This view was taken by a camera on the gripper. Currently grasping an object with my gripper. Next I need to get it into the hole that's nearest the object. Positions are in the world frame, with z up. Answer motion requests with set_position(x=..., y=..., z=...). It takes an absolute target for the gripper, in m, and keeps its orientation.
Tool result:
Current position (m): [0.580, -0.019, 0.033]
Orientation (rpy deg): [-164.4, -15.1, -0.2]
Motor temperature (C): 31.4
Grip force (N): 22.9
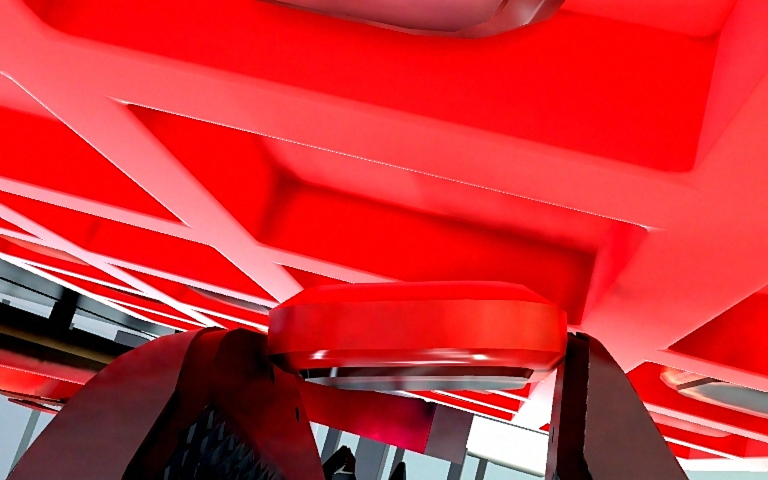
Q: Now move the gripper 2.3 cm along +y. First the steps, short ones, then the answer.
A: Now at [0.580, -0.019, 0.033]
Move by [0.000, 0.023, 0.000]
x: 0.580 + 0.000 = 0.580
y: -0.019 + 0.023 = 0.004
z: 0.033 + 0.000 = 0.033
Answer: set_position(x=0.580, y=0.004, z=0.033)
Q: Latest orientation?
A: [-164.4, -15.1, -0.2]
